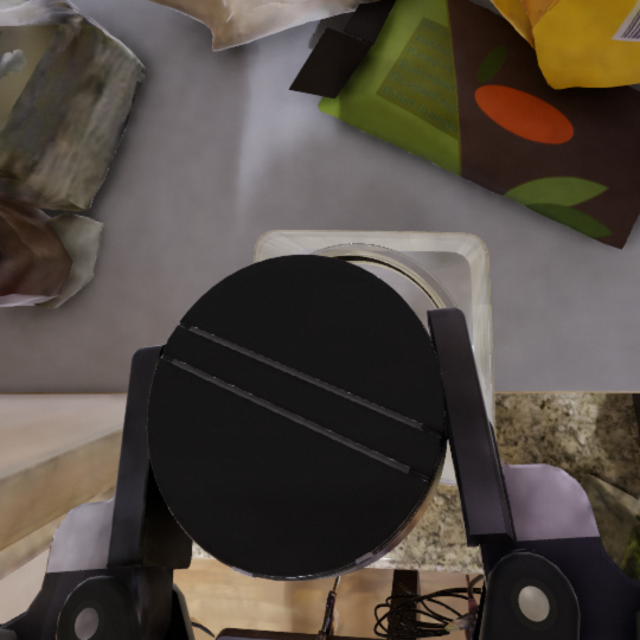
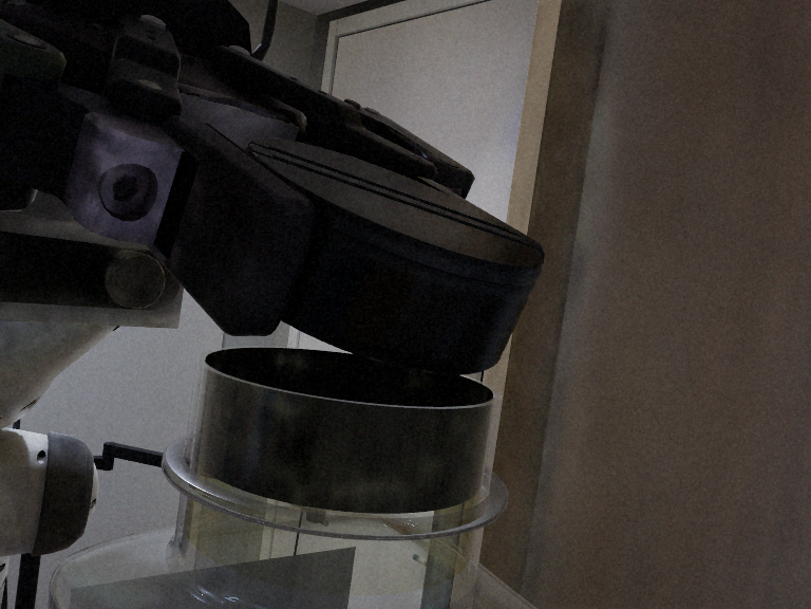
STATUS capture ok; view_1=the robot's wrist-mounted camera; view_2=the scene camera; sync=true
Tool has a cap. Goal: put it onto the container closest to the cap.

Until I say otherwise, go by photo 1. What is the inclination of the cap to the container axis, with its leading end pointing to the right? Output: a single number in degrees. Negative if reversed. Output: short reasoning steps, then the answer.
Leading end at (310, 414)
20 mm back along its center line: (287, 391)
If it were straight, that would be at (289, 434)
The difference has a component of 3.6 px to the left
At about 5.46 px/mm, that's 3.6 / 5.46 = 0.7 mm
Its tail end leans asin(0.7 / 20) = 2° that way, so its leading end points to the right
=> 2

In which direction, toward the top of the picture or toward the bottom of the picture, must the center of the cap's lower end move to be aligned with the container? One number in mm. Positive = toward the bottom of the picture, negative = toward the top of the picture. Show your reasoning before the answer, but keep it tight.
Leading end at (310, 414), container at (349, 359)
Gap along the axis ≈ 12.4 mm
Pushed straight on, it lands at (319, 405)
Its miss has a component of 45.9 px toward the bottom of the picture
Scale that way ≈ 4.59 px/mm
Offset = 45.9 / 4.59 = 10.0 mm
=> -10.0

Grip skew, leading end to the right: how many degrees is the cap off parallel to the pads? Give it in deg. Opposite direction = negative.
0

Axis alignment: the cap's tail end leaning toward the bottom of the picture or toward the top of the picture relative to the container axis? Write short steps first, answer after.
Leading end at (310, 414)
20 mm back along its center line: (287, 391)
If it were straight, that would be at (289, 434)
The difference has a component of 41.5 px toward the top of the picture
At about 6.01 px/mm, that's 41.5 / 6.01 = 6.9 mm
Its tail end leans asin(6.9 / 20) = 20° that way, so its leading end points toward the bottom of the picture
=> up
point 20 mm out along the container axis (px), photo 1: (337, 368)
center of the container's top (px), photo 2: (351, 372)
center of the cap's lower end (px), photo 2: (361, 296)
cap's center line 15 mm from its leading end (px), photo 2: (390, 222)
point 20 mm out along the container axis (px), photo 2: (367, 255)
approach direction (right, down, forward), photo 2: [-0.14, 0.99, 0.05]
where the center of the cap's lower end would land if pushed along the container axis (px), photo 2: (352, 362)
